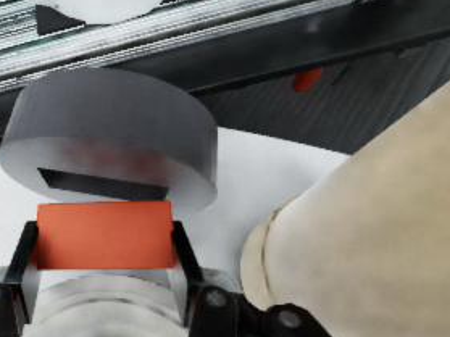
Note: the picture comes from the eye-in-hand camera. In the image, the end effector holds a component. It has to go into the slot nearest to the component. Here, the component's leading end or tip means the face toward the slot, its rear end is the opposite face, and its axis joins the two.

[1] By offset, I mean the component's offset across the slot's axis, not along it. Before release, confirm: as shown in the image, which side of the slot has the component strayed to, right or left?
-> Right
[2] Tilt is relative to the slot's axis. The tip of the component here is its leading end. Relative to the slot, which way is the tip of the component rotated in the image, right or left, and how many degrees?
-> Left, 12 degrees
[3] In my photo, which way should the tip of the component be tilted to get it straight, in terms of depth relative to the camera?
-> Away from the camera
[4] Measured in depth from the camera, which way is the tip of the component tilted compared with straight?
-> Toward the camera
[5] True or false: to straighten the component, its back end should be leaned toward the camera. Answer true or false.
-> true
